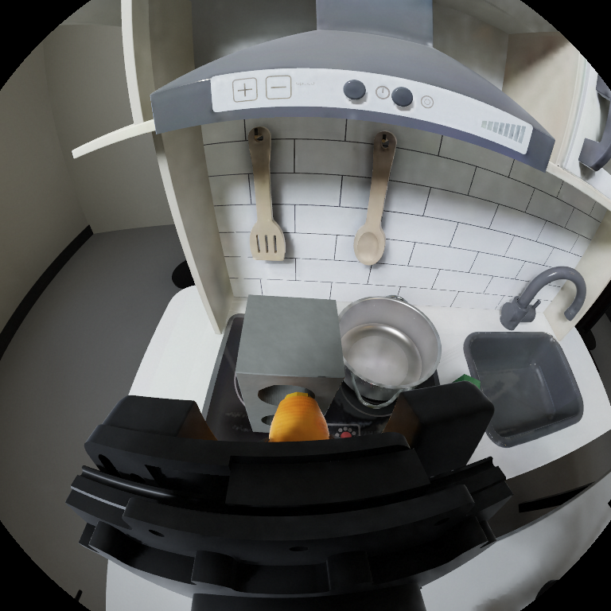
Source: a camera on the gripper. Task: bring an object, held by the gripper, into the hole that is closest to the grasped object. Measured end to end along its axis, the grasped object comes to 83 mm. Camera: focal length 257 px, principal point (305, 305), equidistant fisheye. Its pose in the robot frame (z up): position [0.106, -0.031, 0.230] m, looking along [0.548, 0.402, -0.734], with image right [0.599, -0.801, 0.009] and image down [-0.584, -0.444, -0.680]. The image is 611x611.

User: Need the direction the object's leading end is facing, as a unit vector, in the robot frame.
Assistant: [0.77, 0.62, -0.14]
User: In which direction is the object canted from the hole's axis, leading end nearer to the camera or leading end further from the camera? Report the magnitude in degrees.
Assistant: Further, 8 deg
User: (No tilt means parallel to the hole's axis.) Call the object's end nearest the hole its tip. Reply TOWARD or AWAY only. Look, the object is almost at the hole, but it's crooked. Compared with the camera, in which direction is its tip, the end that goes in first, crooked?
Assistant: AWAY
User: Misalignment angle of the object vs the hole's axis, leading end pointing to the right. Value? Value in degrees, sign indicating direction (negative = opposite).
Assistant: -1
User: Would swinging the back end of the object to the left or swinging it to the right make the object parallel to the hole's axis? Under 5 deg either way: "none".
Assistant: none
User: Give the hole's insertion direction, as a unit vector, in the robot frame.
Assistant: [0.79, 0.61, 0.00]
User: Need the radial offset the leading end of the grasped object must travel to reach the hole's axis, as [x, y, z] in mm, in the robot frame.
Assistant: [-4.9, 6.3, -0.4]
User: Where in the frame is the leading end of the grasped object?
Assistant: (298, 398)
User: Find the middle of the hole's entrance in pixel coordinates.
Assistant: (286, 396)
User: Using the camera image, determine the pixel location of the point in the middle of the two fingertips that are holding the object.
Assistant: (297, 441)
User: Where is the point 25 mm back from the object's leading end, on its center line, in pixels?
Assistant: (298, 433)
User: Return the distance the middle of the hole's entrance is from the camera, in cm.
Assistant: 17.5 cm
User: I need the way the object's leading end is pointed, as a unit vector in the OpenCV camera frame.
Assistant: [-0.04, -0.63, 0.78]
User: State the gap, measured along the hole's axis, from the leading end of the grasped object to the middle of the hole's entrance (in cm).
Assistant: 0.17 cm
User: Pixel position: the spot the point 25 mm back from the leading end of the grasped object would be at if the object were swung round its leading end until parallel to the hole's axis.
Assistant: (298, 435)
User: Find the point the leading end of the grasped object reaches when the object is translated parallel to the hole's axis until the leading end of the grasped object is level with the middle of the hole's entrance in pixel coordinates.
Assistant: (298, 396)
